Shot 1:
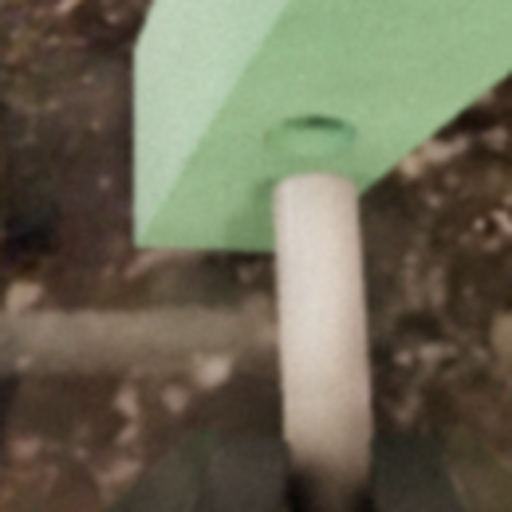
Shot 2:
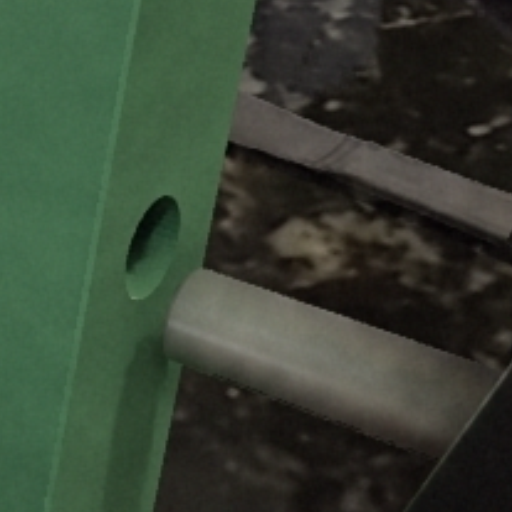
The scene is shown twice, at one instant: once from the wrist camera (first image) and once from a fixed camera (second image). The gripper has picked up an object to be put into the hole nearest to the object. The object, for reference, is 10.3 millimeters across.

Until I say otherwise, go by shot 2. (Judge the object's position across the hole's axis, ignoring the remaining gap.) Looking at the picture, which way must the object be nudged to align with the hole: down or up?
Up
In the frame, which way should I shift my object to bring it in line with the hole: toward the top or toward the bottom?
top
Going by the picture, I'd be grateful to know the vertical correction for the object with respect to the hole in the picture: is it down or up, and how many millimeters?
Up, 5.3 mm
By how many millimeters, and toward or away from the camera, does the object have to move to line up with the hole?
5.2 mm toward the camera.
